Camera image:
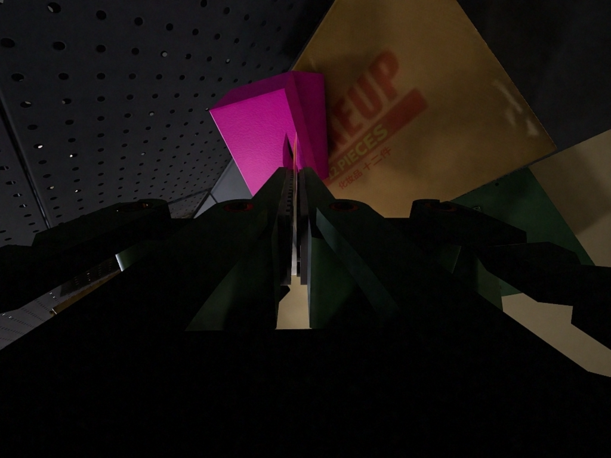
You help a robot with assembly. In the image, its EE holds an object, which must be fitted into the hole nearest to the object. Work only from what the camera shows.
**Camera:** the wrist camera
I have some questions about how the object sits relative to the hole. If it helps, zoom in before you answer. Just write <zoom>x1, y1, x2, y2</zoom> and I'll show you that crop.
<zoom>250, 80, 410, 240</zoom>
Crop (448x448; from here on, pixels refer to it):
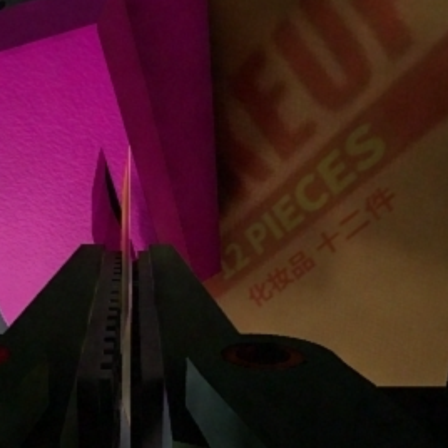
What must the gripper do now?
Tilt the object's back end 5° to the left and 5° toward the viewer, pivoting on its leading end. Shift the object 6 mm to the left and 6 mm away from the viewer. Then guide it straight in.
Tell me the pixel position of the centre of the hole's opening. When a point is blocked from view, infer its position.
(117, 261)
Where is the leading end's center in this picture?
(145, 252)
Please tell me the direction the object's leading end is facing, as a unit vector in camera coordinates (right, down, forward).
[-0.02, -0.76, 0.65]
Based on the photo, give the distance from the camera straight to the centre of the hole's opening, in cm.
16.1 cm
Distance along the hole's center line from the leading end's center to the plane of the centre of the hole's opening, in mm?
5 mm
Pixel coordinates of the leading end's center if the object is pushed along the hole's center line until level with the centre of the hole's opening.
(147, 241)
